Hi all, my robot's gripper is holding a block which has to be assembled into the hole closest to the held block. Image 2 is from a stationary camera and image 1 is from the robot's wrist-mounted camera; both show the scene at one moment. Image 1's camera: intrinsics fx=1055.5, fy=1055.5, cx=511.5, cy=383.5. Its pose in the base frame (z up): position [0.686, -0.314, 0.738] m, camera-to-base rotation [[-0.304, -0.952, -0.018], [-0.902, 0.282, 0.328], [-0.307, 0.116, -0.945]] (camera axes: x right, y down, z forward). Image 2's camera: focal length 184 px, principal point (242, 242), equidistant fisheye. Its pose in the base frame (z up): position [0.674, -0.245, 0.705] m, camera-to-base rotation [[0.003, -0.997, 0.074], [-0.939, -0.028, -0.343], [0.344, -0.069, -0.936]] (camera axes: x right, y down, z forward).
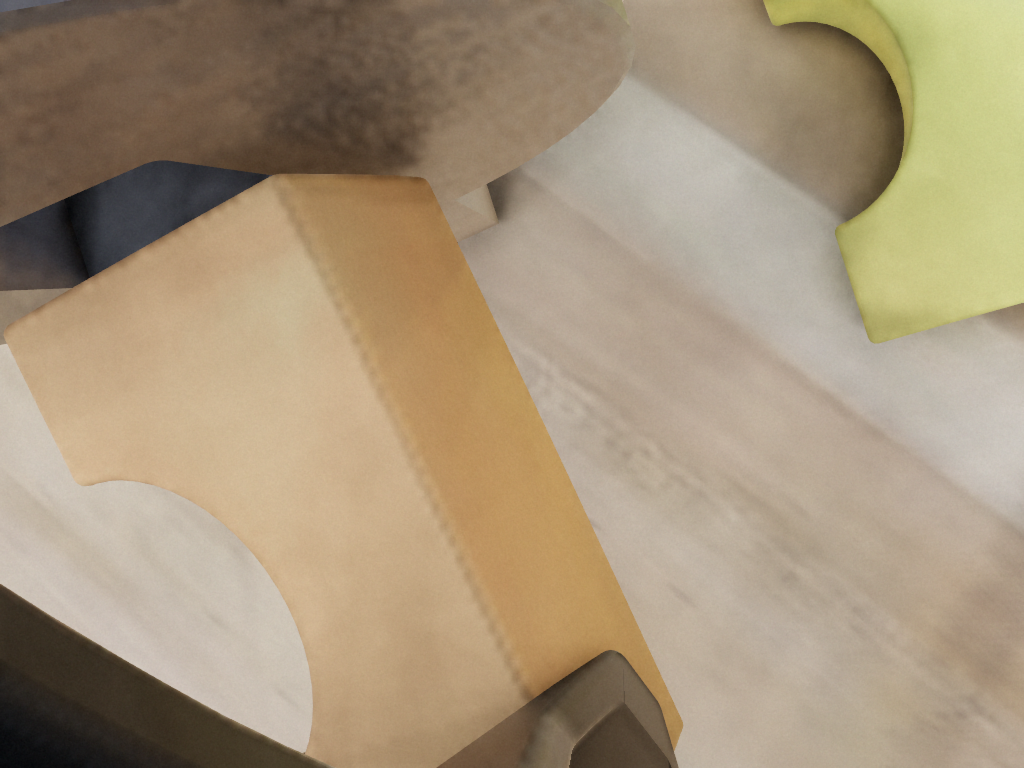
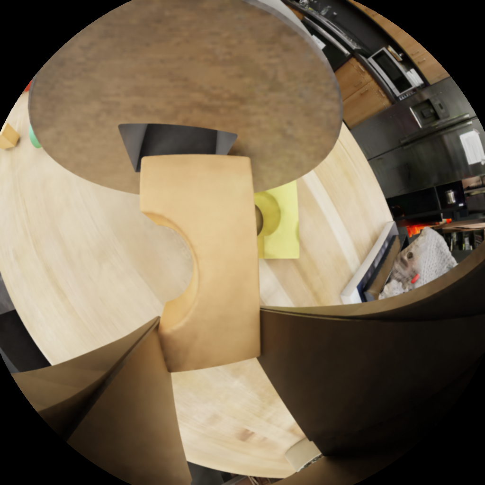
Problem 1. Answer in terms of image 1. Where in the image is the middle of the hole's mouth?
(116, 236)
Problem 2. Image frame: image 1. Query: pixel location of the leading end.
(225, 240)
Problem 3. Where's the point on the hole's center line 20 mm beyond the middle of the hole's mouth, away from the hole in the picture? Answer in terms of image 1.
(173, 408)
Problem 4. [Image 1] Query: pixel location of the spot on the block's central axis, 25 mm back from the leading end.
(319, 438)
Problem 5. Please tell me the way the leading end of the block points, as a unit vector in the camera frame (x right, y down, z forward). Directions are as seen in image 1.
[-0.42, -0.91, -0.06]
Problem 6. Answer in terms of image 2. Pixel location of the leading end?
(194, 171)
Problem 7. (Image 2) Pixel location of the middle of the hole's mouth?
(175, 154)
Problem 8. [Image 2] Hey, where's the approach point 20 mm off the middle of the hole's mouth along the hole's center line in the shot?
(169, 202)
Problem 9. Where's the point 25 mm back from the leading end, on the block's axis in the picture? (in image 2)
(196, 229)
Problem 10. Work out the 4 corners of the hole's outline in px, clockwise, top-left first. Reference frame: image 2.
(116, 123), (239, 134), (214, 177), (135, 172)
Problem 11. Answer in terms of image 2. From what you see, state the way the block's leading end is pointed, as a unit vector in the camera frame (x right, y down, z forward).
[-0.06, -1.00, -0.03]
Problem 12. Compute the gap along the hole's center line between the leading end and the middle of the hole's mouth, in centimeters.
0.33
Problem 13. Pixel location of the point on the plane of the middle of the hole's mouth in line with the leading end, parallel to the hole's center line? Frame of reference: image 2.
(194, 164)
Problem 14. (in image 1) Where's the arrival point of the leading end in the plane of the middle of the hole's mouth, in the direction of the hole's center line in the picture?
(217, 212)
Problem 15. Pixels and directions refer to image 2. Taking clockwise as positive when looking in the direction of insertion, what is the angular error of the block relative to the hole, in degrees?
-2°
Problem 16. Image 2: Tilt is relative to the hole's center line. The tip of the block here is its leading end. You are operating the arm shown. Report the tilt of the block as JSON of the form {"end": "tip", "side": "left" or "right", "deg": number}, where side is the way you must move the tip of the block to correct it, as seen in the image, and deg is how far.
{"end": "tip", "side": "right", "deg": 6}
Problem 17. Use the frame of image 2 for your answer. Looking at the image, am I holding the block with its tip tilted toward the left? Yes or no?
Yes
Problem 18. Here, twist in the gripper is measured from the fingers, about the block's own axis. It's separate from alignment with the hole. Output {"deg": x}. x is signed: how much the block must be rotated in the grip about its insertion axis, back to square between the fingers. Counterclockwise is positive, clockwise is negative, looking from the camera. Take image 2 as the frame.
{"deg": -3}
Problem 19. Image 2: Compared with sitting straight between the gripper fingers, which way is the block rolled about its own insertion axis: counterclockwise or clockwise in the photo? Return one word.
counterclockwise
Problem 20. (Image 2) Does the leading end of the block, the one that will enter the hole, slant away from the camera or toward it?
toward
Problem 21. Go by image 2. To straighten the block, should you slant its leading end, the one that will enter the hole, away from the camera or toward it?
away
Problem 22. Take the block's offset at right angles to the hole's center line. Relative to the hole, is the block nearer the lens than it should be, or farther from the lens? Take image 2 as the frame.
Farther
